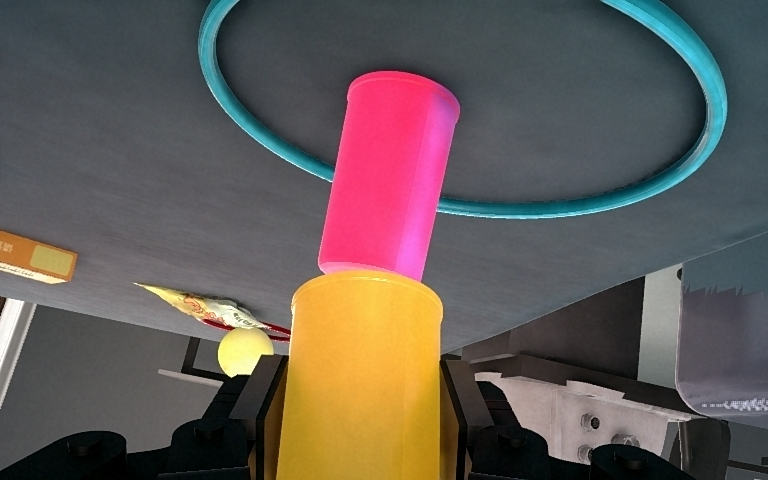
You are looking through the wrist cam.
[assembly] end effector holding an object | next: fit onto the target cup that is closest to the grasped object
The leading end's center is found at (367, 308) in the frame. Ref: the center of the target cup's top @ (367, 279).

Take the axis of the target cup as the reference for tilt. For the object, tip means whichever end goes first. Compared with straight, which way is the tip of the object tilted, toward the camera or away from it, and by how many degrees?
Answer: Away from the camera, 18°
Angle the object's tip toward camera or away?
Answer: toward
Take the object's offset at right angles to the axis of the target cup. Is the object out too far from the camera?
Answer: No
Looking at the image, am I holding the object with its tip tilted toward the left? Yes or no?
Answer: Yes
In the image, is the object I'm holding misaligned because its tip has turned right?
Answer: No
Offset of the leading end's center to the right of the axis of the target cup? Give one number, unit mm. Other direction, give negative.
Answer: 1.4
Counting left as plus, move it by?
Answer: 1.4 mm
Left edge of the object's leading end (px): (292, 301)
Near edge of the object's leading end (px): (372, 270)
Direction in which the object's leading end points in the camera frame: [0.04, -0.83, 0.55]
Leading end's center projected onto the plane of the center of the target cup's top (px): (375, 270)
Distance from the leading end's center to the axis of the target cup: 11.8 mm
